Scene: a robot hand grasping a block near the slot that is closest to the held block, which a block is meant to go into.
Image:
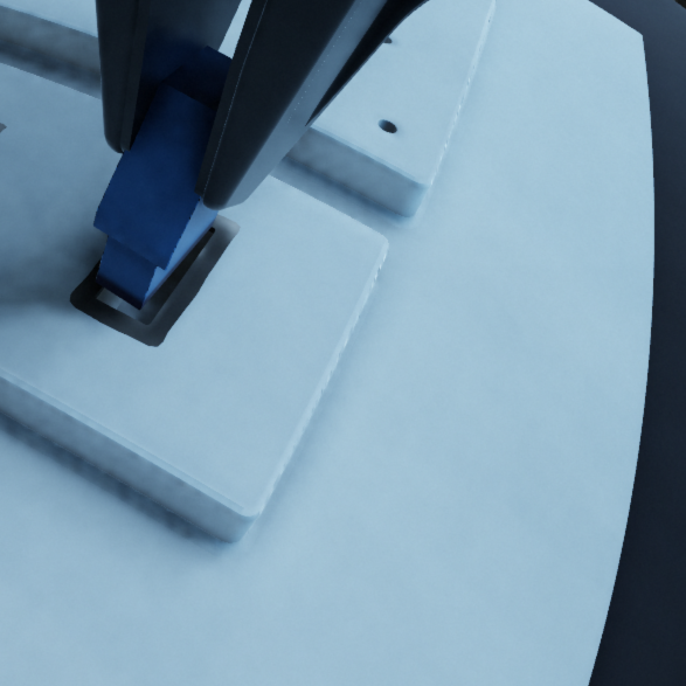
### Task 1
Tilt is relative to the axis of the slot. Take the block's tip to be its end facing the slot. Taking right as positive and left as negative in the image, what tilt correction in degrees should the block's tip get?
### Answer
5.1°
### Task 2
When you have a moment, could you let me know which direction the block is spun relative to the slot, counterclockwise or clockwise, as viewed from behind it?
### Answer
Clockwise
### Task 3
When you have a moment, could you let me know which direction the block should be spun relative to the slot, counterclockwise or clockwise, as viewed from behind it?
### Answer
Counterclockwise
